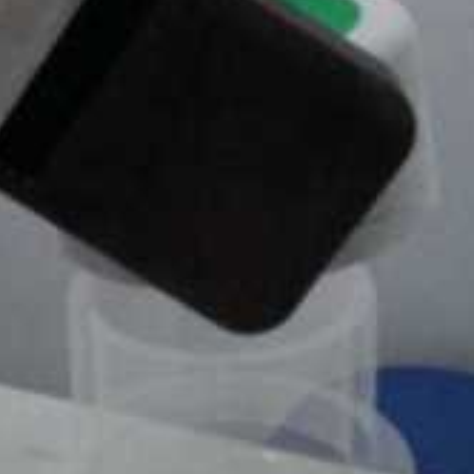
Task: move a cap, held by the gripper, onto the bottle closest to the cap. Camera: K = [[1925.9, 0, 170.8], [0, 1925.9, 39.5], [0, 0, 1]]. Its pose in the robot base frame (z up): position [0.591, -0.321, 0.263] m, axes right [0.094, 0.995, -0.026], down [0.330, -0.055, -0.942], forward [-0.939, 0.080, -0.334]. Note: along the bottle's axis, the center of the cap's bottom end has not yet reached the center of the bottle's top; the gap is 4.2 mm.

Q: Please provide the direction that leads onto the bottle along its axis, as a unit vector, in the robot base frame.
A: [0.00, 0.00, -1.00]
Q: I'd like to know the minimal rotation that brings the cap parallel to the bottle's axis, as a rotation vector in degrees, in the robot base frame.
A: [-5, 3, 0]
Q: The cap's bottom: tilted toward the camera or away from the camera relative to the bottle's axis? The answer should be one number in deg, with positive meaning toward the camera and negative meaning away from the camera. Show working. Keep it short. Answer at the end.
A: If it were straight, the cap would be seen about 65° from end-on
It's seen about 68° from end-on
Its tail end leans 68 - 65 = 3° away from the camera, so its bottom points toward the camera
=> 3
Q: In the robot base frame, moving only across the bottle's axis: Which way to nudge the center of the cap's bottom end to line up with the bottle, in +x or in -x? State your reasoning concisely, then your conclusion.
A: Move right ≈ -2.0 mm, along [0.12, 0.99, 0.00]
Move away from the camera ≈ -6.2 mm, along [-0.99, 0.12, 0.00]
x: -2.0 × 0.12 + -6.2 × -0.99 = 5.9 mm
=> +x
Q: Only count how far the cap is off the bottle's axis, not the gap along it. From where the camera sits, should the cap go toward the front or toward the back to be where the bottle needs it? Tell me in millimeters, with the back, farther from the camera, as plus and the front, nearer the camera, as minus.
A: -6.2 mm
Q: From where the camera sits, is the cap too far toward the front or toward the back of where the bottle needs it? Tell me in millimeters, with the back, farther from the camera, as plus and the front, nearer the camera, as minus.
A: +6.2 mm
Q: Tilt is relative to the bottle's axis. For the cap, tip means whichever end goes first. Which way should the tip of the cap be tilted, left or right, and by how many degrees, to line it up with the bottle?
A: Left, 6 degrees
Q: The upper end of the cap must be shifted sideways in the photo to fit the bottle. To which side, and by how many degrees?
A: Right, 6°
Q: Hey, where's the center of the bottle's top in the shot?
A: x=221, y=287
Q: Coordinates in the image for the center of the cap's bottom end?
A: x=244, y=210
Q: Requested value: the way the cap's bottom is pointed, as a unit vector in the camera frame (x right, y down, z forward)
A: [0.12, 0.95, 0.29]
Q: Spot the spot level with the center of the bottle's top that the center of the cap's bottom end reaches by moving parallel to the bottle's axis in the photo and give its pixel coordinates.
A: x=245, y=254
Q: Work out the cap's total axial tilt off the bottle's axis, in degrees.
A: 6°
